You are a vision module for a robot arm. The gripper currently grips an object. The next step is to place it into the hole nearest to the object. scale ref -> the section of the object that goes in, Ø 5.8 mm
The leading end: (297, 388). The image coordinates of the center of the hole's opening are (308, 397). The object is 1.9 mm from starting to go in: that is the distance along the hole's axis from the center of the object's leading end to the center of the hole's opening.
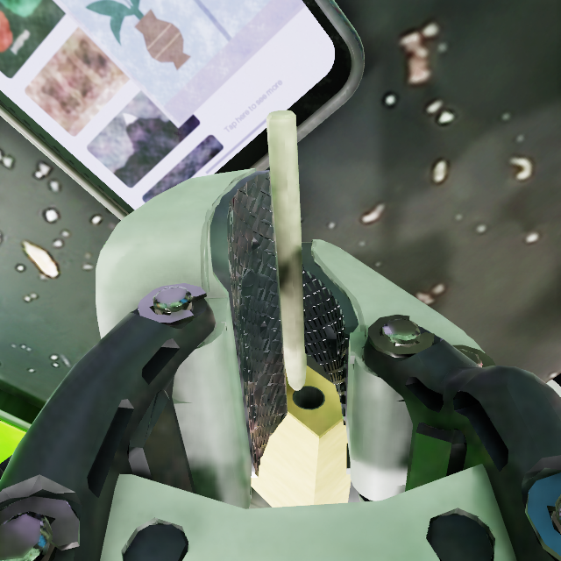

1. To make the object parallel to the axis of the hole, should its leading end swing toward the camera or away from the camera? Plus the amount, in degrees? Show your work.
Leading end at (297, 388)
50 mm back along its center line: (286, 215)
If it were straight, that would be at (305, 219)
The difference has a component of 3.8 px away from the camera
At about 2.04 px/mm, that's 3.8 / 2.04 = 1.9 mm
Its back end leans asin(1.9 / 50) = 2° that way, so its leading end points toward the camera
Answer: 2° away
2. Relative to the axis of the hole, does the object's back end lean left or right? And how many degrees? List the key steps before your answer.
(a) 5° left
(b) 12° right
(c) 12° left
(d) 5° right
Leading end at (297, 388)
50 mm back along its center line: (286, 215)
If it were straight, that would be at (305, 219)
The difference has a component of 19.5 px left
At about 4.6 px/mm, that's 19.5 / 4.6 = 4.2 mm
Its back end leans asin(4.2 / 50) = 5° that way, so its leading end points right
Answer: a
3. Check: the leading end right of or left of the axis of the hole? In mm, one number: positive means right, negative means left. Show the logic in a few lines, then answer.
Leading end at (297, 388), hole at (308, 397)
Gap along the axis ≈ 1.9 mm
Pushed straight in, it lands at (297, 393)
Its miss has a component of 11.9 px left
Scale that way ≈ 3.73 px/mm
Offset = 11.9 / 3.73 = 3.2 mm
Answer: -3.2
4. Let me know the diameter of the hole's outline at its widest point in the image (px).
30
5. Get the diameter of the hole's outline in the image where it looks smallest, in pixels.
22
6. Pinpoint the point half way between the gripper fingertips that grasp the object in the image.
(289, 261)
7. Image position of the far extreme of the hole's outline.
(309, 386)
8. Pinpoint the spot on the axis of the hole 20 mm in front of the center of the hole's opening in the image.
(312, 339)
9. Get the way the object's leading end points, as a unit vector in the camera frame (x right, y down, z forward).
[0.06, 0.86, 0.51]
